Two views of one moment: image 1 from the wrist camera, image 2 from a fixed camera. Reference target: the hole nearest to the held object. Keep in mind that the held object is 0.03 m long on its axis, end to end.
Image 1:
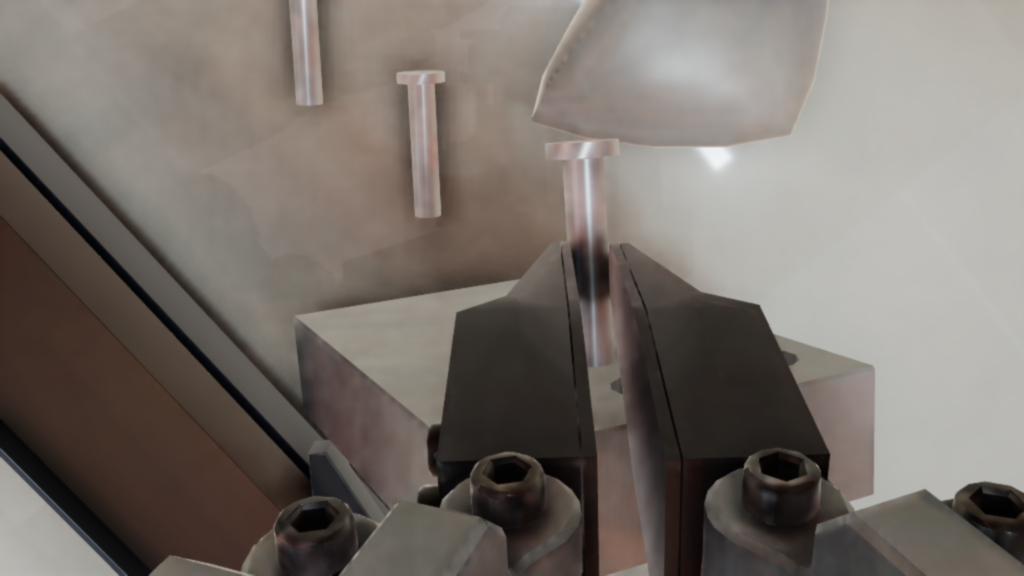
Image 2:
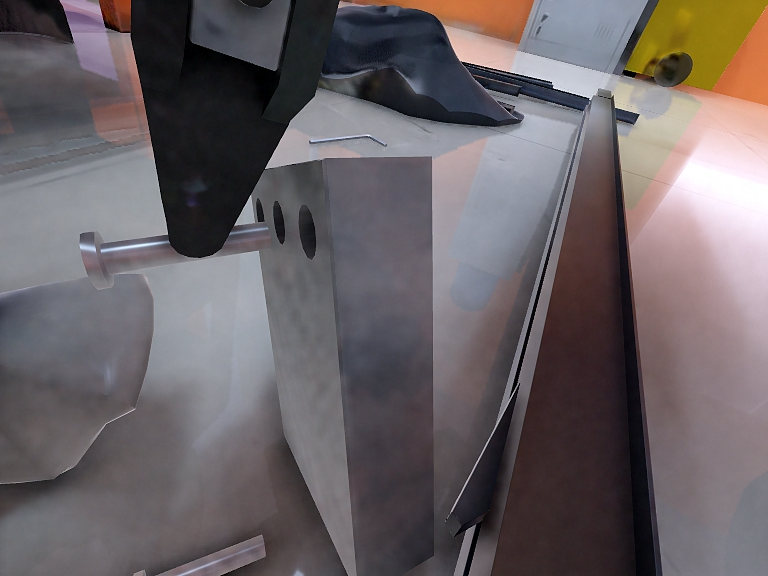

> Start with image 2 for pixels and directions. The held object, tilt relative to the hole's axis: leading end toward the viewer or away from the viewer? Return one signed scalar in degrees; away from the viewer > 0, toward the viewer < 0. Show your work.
If it were straight, the held object would be seen about 79° from end-on
It's seen about 80° from end-on
Its rear end leans 80 - 79 = 1° away from the viewer, so its leading end points toward the viewer
Final answer: -1
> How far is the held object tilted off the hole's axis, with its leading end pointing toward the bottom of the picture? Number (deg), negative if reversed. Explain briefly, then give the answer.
Leading end at (267, 235)
30 mm back along its center line: (90, 261)
If it were straight, that would be at (87, 254)
The difference has a component of 7.7 px toward the bottom of the picture
At about 5.99 px/mm, that's 7.7 / 5.99 = 1.3 mm
Its rear end leans asin(1.3 / 30) = 2° that way, so its leading end points toward the top of the picture
Final answer: -2
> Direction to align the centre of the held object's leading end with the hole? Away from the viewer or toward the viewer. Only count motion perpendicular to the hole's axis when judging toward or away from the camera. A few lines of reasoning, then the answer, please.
Image 2: leading end at (267, 235), hole at (278, 222)
Image 1: leading end at (594, 362), hole at (645, 384)
Let g be the gap along the axis, d the offset away from image 2's camera, and s the offset downward in image 2
s ≈ 2.4 mm
In image 2 it looks 2.6 mm out along the axis: 0.97 g + 0.22 d = 2.6
In image 1 it looks -6.8 mm across the axis (right is positive): 0.78 d - 0.62 s = -6.8
Solving: g = 4.2 mm, d = -6.8 mm
Final answer: Away
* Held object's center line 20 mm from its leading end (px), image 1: (586, 216)
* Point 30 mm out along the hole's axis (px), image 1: (637, 169)
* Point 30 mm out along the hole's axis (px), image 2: (120, 237)
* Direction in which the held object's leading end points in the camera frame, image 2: [0.88, -0.21, 0.42]
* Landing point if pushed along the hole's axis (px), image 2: (287, 232)
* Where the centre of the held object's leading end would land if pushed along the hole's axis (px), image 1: (596, 391)
